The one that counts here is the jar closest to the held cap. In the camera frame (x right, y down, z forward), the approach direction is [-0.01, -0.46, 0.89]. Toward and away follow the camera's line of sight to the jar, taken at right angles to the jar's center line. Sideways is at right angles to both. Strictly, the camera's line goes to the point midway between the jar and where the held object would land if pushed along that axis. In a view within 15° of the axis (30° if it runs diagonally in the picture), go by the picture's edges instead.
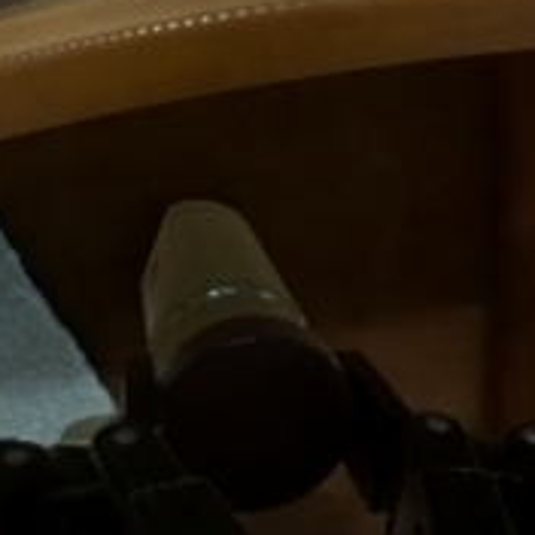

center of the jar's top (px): (241, 386)
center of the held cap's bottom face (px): (247, 404)
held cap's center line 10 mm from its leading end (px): (255, 427)
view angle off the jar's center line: 32°
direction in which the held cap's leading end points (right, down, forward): [0.00, -0.42, 0.91]
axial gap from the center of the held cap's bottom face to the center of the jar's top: 9.4 mm
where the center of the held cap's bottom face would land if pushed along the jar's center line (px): (241, 383)
